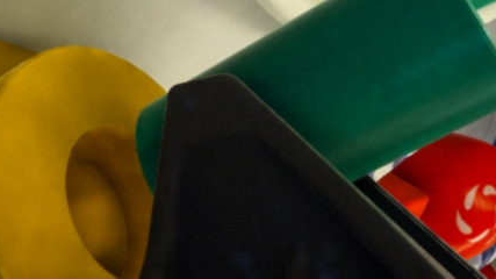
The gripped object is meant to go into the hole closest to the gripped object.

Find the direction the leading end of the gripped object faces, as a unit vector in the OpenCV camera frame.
[-0.81, 0.49, 0.32]
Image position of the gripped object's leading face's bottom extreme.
(219, 246)
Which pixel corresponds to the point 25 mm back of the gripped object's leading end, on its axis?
(296, 113)
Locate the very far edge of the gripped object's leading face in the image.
(213, 162)
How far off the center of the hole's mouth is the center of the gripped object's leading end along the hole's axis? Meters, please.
0.0164 m
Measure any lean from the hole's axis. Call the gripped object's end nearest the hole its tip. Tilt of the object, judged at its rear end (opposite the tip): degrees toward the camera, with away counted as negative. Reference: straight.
-10°
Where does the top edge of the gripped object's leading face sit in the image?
(149, 104)
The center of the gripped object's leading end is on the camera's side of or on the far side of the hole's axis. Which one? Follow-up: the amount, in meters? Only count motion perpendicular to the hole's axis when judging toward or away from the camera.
0.0016 m to the camera's side
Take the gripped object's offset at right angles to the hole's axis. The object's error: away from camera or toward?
Toward the camera.
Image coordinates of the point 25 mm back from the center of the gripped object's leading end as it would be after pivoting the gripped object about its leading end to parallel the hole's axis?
(292, 126)
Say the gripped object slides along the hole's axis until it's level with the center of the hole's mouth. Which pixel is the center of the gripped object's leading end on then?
(122, 201)
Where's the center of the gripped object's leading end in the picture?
(183, 174)
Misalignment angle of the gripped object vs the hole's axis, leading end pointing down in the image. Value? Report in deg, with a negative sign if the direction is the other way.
4
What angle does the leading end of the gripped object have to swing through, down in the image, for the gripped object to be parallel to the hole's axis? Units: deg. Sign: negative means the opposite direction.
-4
